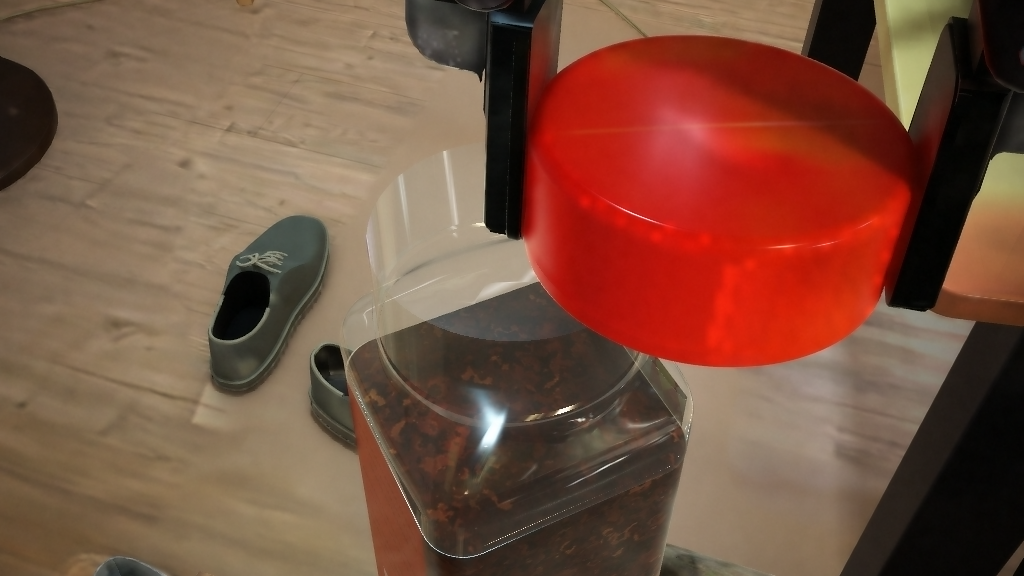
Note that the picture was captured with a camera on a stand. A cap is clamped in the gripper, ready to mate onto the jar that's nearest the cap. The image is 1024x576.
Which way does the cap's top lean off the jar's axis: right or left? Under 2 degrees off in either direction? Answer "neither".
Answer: neither

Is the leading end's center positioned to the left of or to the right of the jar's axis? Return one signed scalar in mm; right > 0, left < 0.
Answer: 31.2

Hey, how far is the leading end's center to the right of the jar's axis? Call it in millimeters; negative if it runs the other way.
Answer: 31.2

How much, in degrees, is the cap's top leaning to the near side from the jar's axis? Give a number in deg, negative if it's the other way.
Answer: -5.3

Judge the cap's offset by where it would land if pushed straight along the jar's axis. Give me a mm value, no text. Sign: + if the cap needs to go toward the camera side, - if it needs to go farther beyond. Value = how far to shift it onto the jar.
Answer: -10.1

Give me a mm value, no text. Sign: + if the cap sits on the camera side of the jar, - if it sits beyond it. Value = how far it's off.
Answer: 10.1

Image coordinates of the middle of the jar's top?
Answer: (512, 230)

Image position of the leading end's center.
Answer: (702, 243)

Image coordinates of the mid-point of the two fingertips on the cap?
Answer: (699, 257)

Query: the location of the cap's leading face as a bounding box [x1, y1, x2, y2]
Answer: [524, 142, 883, 370]

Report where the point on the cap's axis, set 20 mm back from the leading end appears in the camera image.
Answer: (723, 137)

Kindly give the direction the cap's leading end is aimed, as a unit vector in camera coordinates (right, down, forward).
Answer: [-0.03, 0.74, 0.67]

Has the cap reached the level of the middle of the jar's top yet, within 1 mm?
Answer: No

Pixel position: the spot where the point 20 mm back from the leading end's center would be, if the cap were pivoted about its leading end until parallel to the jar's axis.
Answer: (722, 145)

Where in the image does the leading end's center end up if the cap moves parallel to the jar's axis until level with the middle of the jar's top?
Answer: (692, 292)
